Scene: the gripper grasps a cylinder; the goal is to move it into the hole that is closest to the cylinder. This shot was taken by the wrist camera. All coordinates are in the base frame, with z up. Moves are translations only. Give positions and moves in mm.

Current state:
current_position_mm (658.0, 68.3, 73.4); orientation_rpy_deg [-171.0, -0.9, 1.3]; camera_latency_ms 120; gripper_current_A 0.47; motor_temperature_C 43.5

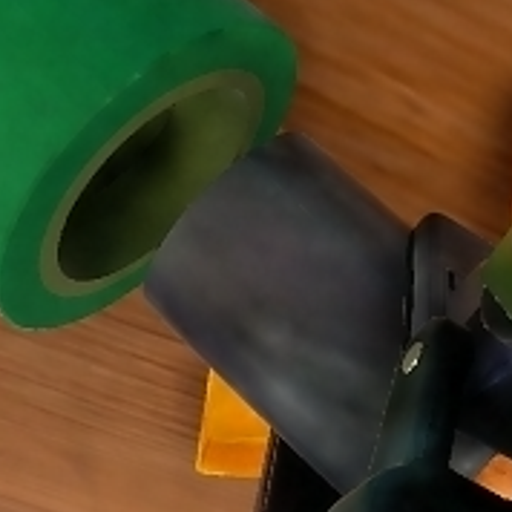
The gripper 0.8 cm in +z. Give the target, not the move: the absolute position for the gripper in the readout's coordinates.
(658.0, 68.3, 81.4)

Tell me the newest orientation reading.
[-171.0, -0.9, 1.3]
